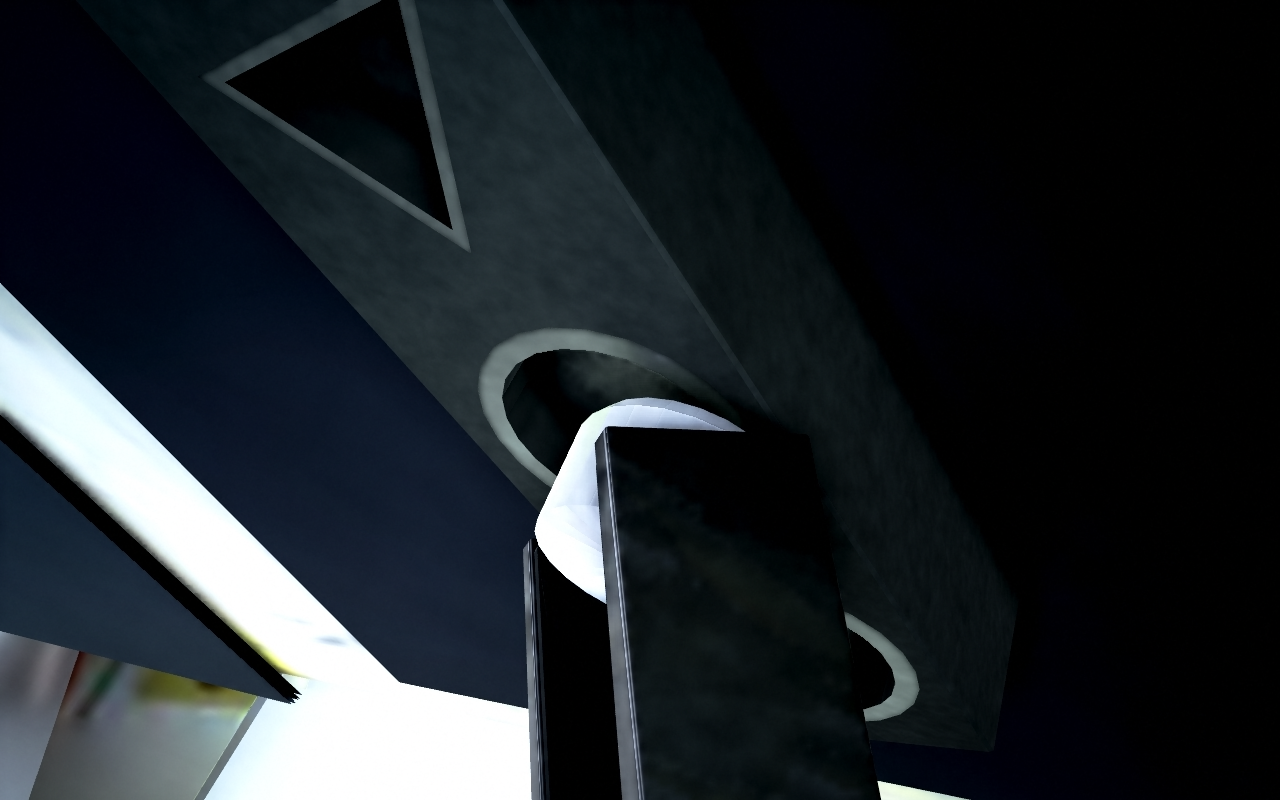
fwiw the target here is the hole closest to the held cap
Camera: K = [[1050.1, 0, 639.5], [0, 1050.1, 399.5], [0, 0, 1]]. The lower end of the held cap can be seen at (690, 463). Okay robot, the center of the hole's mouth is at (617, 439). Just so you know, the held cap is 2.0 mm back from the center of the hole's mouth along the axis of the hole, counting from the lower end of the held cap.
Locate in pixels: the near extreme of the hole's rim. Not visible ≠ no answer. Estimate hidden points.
(646, 367)
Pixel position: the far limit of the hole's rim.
(594, 498)
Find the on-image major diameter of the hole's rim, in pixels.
255 px
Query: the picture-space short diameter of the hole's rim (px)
140 px
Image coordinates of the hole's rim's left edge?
(502, 386)
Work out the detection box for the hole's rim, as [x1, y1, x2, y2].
[502, 348, 739, 517]
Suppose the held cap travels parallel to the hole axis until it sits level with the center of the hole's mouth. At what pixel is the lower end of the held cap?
(695, 451)
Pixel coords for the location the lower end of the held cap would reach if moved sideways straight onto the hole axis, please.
(612, 451)
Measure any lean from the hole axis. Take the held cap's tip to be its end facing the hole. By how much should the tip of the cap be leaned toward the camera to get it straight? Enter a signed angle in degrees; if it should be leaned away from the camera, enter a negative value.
-4°
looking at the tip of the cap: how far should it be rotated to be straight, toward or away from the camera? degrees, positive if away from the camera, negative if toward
+4°
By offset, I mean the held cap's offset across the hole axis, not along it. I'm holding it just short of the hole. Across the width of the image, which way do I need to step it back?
To the left.
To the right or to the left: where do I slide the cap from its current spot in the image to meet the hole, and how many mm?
To the left, 10 mm
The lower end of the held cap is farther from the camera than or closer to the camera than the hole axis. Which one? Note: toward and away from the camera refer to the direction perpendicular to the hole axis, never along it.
closer
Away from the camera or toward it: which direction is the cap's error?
Toward the camera.
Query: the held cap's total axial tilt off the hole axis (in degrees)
4°
